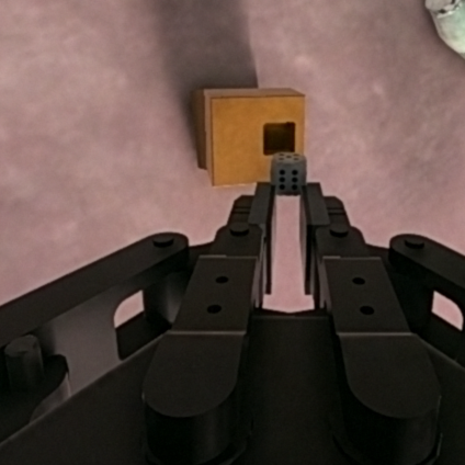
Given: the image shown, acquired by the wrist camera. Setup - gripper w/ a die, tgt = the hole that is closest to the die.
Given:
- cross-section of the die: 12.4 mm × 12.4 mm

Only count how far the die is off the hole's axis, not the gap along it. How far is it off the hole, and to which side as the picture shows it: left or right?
3.0 mm to the left
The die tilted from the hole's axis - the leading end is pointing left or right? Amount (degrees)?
right, 15.8 deg
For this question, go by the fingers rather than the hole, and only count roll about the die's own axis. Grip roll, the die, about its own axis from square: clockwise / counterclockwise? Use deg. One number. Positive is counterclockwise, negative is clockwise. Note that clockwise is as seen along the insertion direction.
-0.1
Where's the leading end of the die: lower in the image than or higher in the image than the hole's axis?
lower
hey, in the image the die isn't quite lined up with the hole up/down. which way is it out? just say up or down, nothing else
down
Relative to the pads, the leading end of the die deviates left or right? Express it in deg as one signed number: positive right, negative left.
0.4
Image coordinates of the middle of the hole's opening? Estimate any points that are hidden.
[279, 138]
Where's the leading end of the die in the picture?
[288, 168]
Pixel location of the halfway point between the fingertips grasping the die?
[288, 215]
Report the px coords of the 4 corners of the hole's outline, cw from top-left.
[263, 123], [295, 121], [294, 153], [263, 155]
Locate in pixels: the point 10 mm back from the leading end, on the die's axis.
[288, 177]
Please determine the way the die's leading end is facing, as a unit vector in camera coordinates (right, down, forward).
[-0.01, -0.25, 0.97]
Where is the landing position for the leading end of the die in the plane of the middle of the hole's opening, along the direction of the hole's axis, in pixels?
[272, 150]
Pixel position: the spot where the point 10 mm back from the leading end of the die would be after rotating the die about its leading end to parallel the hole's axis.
[296, 177]
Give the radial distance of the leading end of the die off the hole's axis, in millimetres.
5.8 mm
